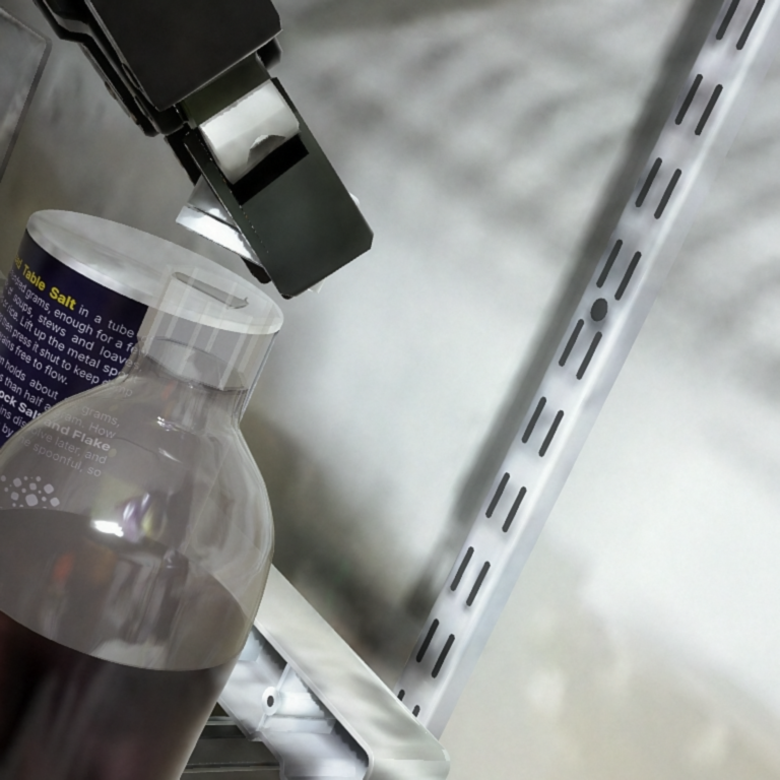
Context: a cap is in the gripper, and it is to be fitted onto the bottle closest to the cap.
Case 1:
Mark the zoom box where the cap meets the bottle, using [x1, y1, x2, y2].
[110, 160, 410, 460]
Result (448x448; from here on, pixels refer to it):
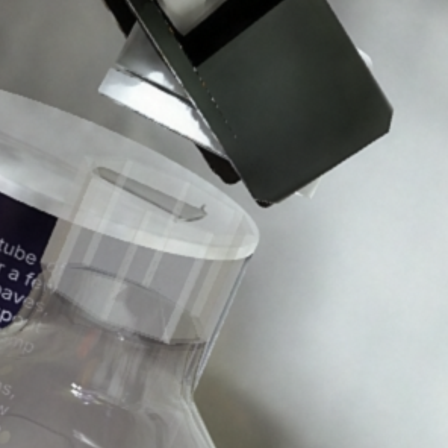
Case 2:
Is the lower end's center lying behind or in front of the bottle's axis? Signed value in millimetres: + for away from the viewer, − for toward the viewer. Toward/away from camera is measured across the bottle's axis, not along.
-17
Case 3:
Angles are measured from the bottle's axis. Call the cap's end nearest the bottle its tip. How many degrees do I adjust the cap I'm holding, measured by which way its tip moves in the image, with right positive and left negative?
4°
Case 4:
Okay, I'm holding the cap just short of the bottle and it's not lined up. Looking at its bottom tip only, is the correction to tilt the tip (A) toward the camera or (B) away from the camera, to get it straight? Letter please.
B
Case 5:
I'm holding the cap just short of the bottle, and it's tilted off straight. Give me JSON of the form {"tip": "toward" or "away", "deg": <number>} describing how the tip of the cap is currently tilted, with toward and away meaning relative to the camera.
{"tip": "toward", "deg": 14}
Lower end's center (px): (204, 147)
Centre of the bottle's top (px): (169, 194)
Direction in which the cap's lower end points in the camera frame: [-0.45, 0.89, 0.02]
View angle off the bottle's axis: 76 deg
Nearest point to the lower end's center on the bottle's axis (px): (202, 115)
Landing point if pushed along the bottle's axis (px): (169, 229)
